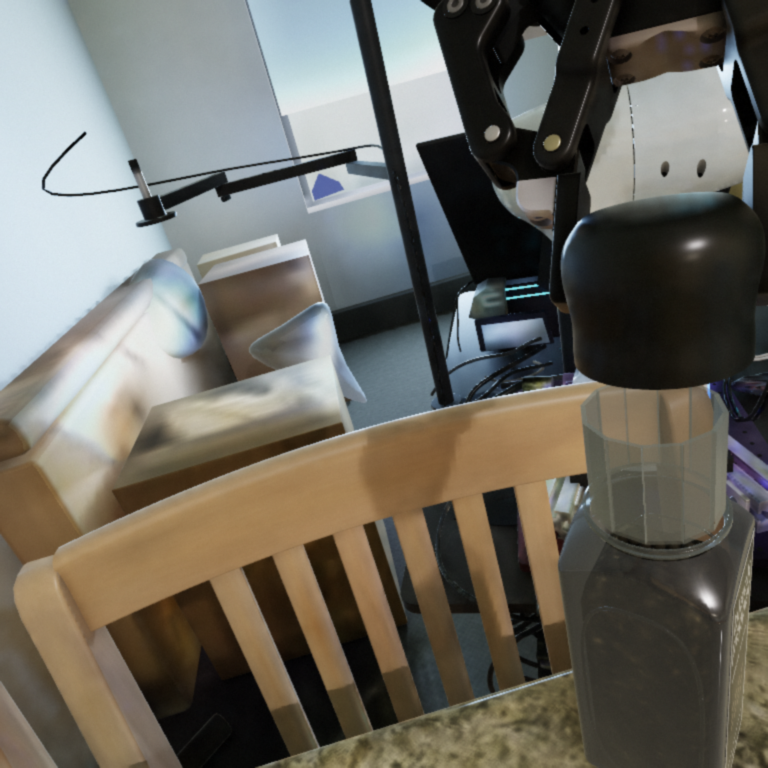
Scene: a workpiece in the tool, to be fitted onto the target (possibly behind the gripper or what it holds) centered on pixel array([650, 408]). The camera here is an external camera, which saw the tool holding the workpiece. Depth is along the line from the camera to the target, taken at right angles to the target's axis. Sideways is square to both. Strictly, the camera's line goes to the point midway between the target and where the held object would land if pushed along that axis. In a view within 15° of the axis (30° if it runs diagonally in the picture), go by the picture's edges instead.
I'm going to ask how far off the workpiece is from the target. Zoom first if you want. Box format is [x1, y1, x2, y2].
[428, 150, 768, 490]
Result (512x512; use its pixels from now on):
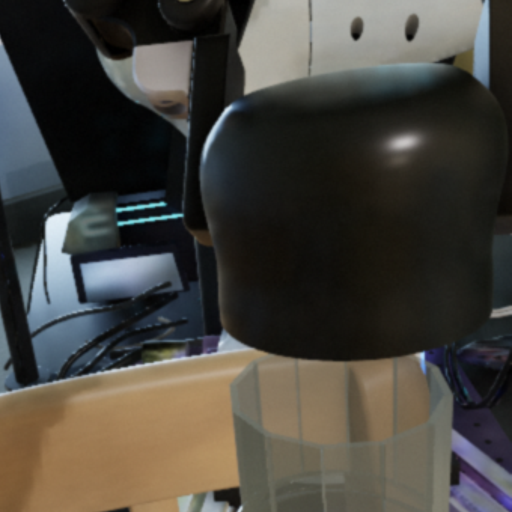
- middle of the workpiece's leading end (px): (348, 307)
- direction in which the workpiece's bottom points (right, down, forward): [0.22, 0.90, 0.38]
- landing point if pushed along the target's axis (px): (350, 388)
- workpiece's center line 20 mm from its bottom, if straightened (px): (345, 209)
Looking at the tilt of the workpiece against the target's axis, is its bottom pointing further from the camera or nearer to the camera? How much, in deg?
4° nearer
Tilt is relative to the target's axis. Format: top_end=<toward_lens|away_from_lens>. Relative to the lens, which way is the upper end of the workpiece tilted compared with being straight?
top_end=away_from_lens
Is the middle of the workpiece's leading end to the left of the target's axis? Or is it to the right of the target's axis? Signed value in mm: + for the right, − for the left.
2.8
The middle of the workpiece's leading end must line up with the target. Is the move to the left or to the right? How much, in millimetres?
2.8 mm left
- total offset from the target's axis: 2.9 mm
